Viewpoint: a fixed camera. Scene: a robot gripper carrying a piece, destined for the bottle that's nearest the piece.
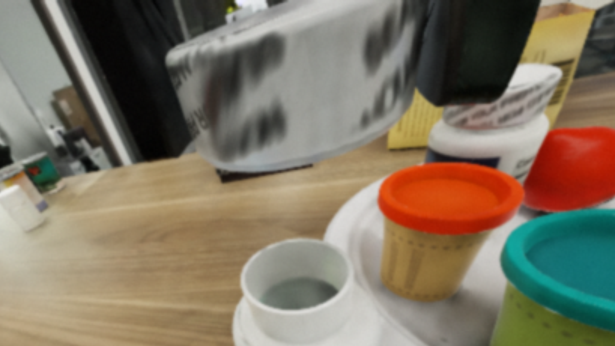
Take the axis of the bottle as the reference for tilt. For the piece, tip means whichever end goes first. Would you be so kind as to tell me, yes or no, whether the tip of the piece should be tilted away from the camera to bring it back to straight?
No
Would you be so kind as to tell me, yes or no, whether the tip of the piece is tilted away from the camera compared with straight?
Yes
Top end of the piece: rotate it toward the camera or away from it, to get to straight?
Away
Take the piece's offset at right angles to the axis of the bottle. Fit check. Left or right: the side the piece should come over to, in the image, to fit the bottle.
Left
